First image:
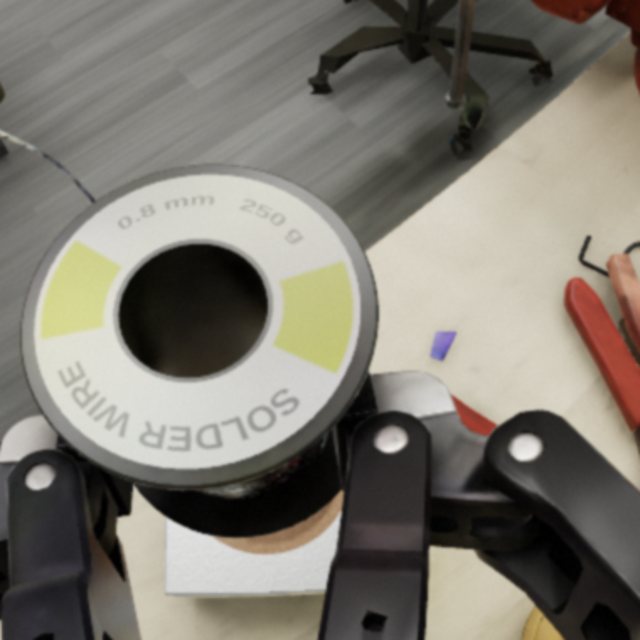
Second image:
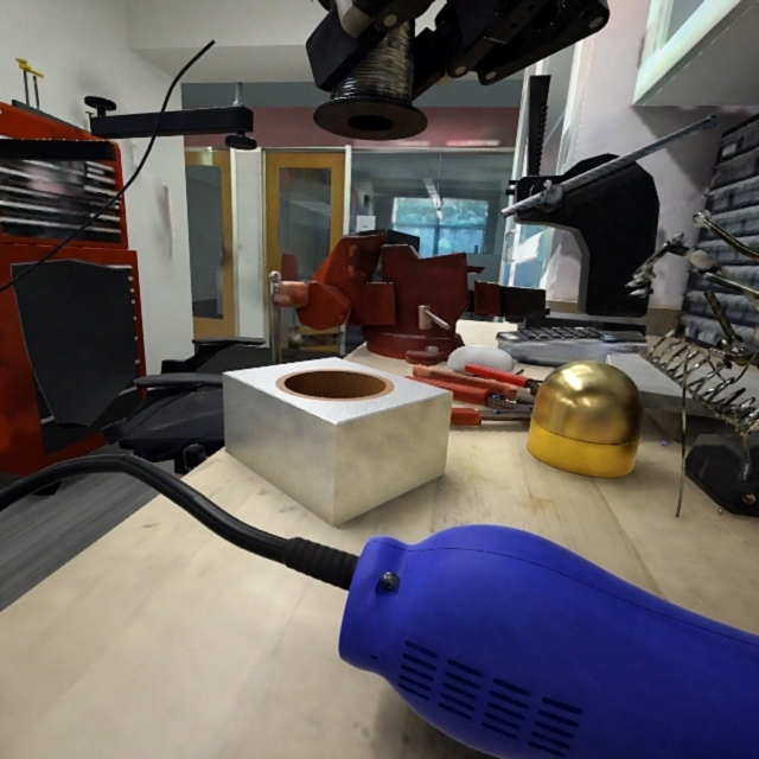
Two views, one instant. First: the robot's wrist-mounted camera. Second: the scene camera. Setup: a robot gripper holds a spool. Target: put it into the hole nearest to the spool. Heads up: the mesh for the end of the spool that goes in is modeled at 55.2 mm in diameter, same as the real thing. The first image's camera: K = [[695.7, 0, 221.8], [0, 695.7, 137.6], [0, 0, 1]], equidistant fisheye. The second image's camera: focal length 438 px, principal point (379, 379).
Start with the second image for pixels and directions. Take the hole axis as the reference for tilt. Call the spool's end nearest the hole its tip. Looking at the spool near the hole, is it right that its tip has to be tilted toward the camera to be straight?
No
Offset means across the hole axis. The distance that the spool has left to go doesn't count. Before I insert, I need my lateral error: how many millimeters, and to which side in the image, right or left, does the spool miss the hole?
13 mm, right
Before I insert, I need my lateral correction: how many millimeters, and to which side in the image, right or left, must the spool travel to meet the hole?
13 mm, left
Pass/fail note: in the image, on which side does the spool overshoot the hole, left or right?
Right
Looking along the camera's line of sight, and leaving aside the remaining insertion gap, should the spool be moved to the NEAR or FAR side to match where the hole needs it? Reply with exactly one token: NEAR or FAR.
FAR
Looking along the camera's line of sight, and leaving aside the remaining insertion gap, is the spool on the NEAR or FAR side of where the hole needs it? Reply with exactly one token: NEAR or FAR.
NEAR
